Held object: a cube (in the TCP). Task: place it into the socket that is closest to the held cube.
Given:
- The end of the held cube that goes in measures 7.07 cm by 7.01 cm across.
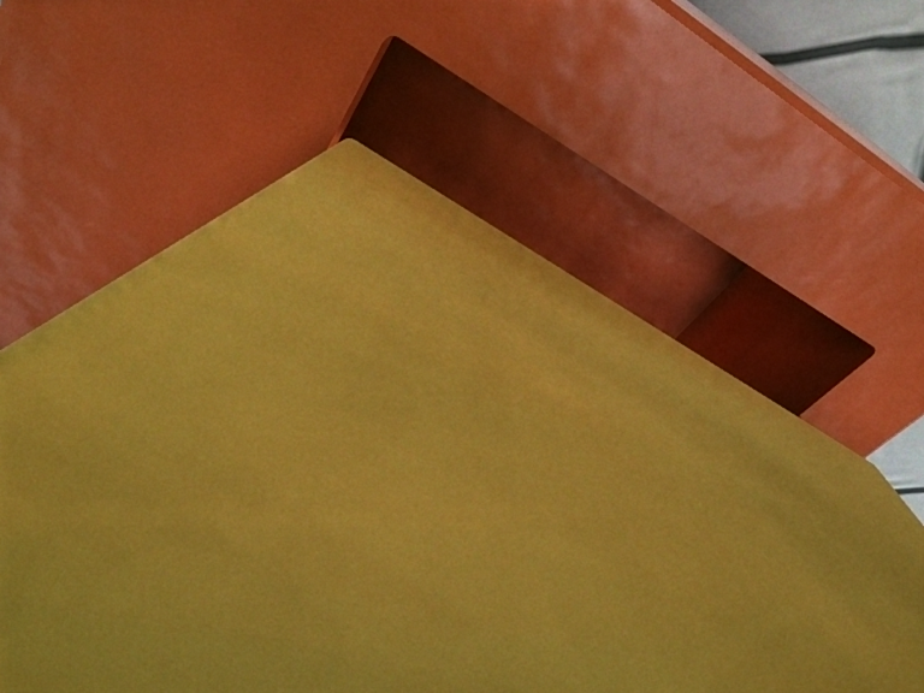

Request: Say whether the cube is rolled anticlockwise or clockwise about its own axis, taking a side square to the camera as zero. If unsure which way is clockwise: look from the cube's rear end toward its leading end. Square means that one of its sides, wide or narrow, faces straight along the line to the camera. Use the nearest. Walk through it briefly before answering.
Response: Across its leading end, its midline runs from [216, 385] to [684, 642]
Square to the camera, that would run from [195, 485] to [739, 558]
So it's rolled about 26° clockwise
Answer: Clockwise
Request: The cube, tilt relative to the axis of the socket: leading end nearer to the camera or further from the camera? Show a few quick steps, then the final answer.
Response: If it were straight, the cube would be seen about 49° from end-on
It's seen about 38° from end-on
Its rear end leans 49 - 38 = 11° nearer to the camera, so its leading end points further from the camera
Answer: Further
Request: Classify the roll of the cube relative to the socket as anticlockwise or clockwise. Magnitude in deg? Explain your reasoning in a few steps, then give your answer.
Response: Across its leading end, its midline runs from [216, 385] to [684, 642]
Matched to the socket, that would run from [218, 381] to [681, 644]
So it's rolled about 1° anticlockwise
Answer: Anticlockwise, 1°
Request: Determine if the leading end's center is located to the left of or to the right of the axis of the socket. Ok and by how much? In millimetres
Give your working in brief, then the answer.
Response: Leading end at [464, 521], socket at [493, 405]
Gap along the axis ≈ 15.1 mm
Pushed straight in, it lands at [469, 440]
Its miss has a component of 22.3 px to the left
Scale that way ≈ 6.99 px/mm
Offset = 22.3 / 6.99 = 3.2 mm
Answer: Left, 3.2 mm
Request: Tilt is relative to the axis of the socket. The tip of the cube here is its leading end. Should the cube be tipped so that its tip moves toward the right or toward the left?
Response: Its tip should move toward the left.
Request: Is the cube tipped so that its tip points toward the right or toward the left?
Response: Its tip points toward the right.
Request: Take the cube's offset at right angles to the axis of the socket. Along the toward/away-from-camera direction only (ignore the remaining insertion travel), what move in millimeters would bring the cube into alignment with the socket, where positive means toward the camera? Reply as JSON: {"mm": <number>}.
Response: {"mm": 6.9}
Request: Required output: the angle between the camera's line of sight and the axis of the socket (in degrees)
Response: 40°
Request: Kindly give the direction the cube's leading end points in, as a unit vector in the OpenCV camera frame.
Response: [0.08, -0.41, 0.91]
